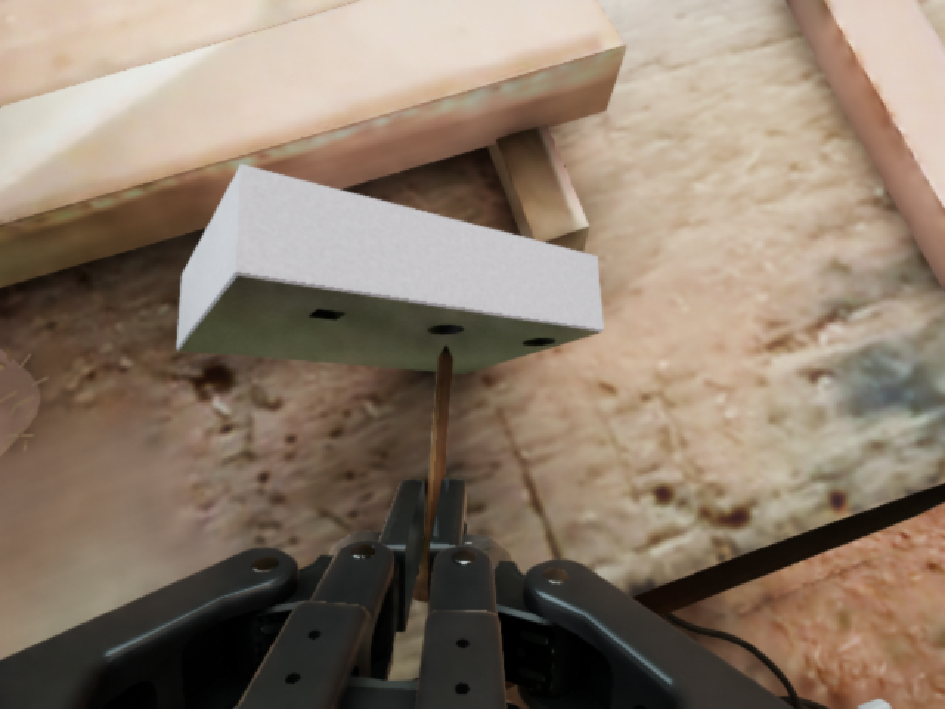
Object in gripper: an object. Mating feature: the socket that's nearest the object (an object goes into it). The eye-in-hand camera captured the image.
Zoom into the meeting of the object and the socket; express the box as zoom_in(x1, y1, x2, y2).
zoom_in(390, 300, 540, 450)
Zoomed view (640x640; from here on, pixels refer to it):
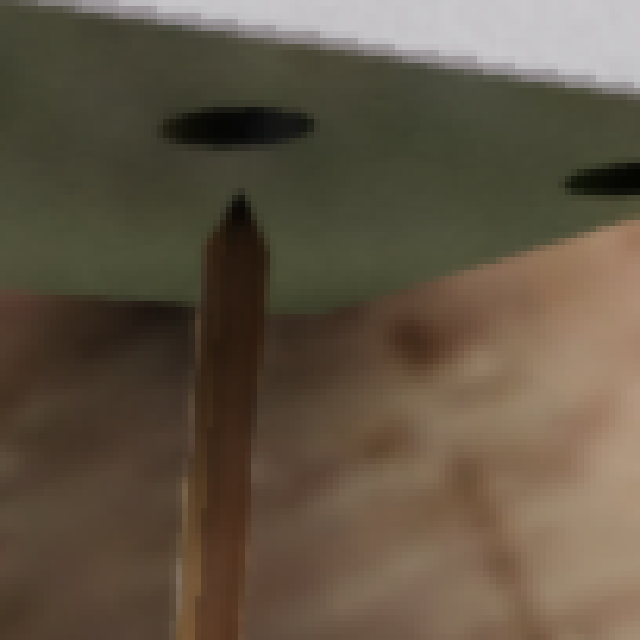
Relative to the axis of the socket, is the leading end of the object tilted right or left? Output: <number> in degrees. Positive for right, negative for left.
6
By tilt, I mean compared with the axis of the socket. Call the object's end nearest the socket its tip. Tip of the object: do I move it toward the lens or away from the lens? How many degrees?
Away from the lens, 7°
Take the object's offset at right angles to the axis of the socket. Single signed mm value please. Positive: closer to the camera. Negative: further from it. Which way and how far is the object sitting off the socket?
-5.8
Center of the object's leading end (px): (240, 188)
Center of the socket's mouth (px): (236, 128)
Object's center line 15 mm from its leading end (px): (224, 409)
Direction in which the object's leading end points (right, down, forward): [0.07, -0.99, 0.09]
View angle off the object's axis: 84°
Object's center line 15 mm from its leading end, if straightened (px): (247, 408)
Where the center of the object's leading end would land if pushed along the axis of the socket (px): (239, 149)
